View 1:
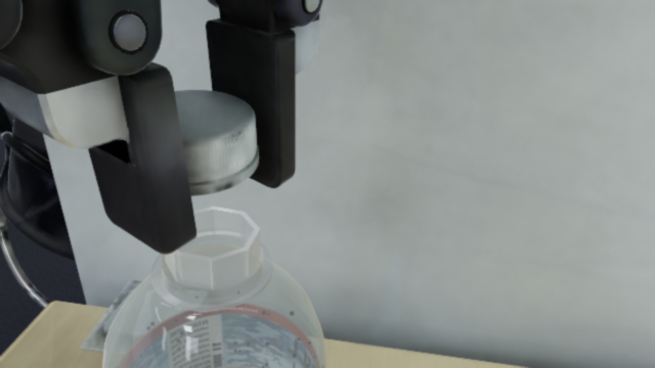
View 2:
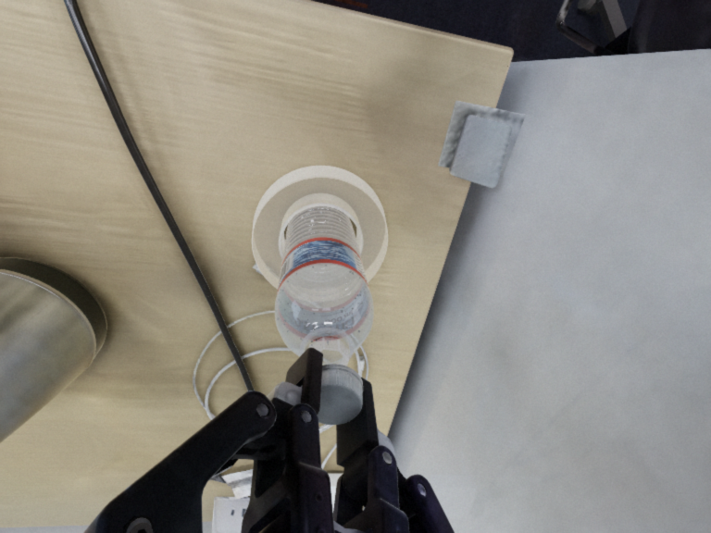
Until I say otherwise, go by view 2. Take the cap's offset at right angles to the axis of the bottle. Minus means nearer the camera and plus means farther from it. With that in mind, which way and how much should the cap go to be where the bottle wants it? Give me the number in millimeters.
+3 mm
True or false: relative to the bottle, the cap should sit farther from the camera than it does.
True
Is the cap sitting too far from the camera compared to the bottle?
No
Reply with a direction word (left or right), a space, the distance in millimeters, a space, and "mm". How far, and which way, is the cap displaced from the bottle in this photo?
right 2 mm
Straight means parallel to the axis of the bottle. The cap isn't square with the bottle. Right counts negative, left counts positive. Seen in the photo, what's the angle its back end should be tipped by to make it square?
-5°
